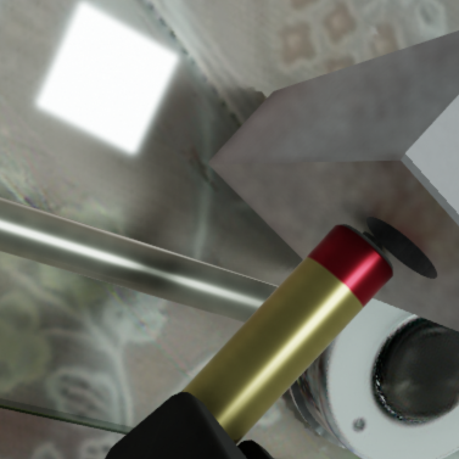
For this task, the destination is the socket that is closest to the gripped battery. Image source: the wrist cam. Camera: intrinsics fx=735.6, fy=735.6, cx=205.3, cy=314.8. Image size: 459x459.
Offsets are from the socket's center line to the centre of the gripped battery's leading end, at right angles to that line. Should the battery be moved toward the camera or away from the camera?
toward the camera
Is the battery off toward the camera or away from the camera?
away from the camera
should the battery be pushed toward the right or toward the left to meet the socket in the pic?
toward the right
